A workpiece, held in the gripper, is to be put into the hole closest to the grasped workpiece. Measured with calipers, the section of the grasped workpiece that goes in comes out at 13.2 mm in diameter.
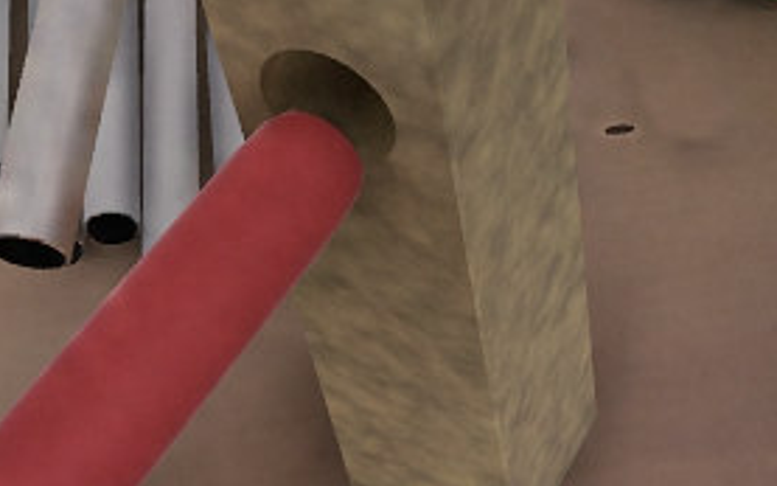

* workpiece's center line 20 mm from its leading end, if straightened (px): (220, 290)

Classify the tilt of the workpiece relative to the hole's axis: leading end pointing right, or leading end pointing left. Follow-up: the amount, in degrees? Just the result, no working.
4 degrees right

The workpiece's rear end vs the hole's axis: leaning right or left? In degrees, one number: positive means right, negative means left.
-4
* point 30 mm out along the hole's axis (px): (171, 328)
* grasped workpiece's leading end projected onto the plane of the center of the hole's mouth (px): (324, 142)
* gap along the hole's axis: 1 mm
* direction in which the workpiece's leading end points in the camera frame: [0.56, -0.68, 0.47]

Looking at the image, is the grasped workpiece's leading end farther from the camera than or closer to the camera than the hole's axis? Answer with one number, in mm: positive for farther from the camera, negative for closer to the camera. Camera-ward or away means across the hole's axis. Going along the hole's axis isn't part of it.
5

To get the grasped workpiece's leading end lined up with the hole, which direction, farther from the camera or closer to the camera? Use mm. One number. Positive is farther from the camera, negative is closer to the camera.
-5
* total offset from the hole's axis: 6 mm
